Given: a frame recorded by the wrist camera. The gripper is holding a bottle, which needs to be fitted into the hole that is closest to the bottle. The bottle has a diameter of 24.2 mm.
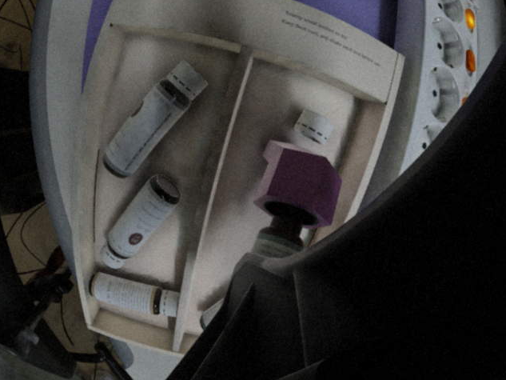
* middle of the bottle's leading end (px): (287, 222)
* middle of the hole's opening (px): (290, 214)

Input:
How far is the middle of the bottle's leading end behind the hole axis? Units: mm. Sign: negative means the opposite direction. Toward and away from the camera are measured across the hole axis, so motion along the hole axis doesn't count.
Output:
5.8
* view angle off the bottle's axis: 74.7 degrees
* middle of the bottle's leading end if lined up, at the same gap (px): (288, 219)
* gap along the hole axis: 2.9 mm
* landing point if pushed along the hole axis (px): (289, 217)
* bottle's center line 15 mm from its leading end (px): (277, 250)

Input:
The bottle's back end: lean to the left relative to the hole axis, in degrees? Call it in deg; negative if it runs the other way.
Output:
0.6
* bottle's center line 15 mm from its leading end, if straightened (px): (277, 250)
